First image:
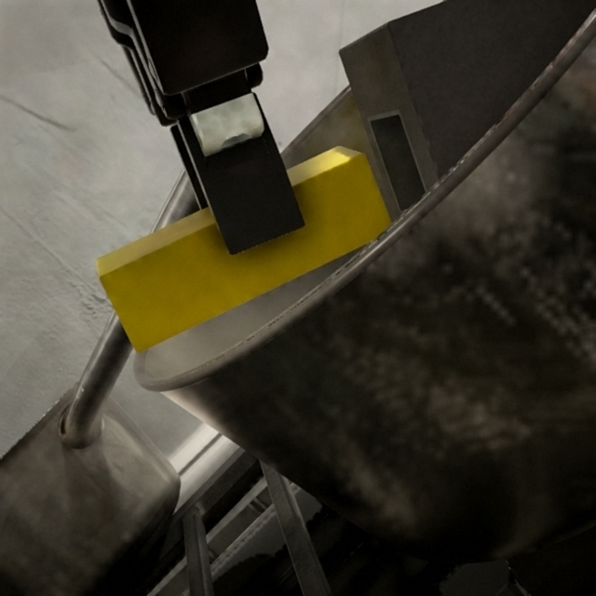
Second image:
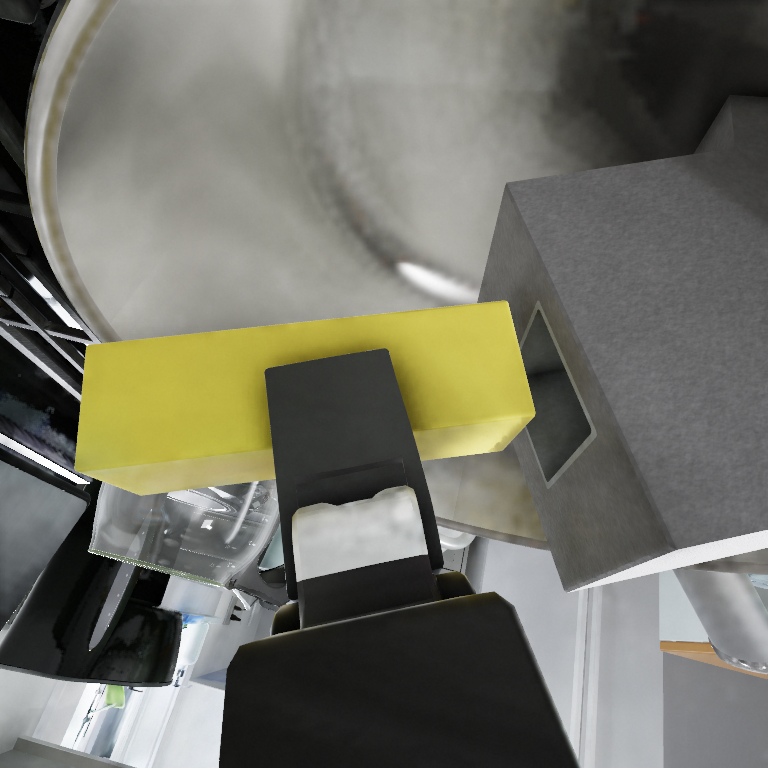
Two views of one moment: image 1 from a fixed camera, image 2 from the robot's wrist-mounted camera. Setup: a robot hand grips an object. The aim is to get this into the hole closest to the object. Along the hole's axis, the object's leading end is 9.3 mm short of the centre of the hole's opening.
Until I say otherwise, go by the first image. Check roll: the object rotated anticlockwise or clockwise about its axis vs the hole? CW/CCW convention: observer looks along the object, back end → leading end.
Clockwise
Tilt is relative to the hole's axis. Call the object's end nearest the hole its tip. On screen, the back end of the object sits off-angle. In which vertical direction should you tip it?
Up
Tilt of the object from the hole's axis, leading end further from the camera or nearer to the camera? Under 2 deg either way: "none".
none
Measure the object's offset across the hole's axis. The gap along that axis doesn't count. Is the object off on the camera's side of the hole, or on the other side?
the other side
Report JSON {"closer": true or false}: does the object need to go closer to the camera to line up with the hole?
{"closer": true}
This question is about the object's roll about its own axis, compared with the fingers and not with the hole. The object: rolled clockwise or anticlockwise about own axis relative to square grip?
Clockwise
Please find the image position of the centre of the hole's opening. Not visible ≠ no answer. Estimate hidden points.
(399, 165)
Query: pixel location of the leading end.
(366, 186)
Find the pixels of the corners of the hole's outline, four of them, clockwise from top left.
(369, 121), (399, 114), (433, 214), (400, 211)
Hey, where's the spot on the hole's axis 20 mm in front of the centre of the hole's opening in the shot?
(335, 190)
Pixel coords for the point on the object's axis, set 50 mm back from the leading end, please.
(212, 259)
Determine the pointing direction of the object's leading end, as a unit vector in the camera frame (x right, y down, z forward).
[0.89, -0.43, 0.11]
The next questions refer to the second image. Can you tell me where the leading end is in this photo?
(505, 380)
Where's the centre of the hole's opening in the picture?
(543, 400)
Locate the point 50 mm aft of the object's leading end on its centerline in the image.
(266, 408)
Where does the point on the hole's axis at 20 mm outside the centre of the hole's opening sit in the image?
(455, 417)
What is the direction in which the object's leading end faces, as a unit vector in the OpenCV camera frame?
[0.99, -0.11, 0.06]
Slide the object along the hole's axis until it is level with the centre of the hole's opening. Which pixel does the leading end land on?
(548, 372)
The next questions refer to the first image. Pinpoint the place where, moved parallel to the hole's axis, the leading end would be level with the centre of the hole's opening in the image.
(395, 175)
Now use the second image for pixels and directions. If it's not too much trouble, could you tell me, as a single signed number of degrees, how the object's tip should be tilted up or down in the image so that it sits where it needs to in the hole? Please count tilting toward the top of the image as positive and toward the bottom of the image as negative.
+4°
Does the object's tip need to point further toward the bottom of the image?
No
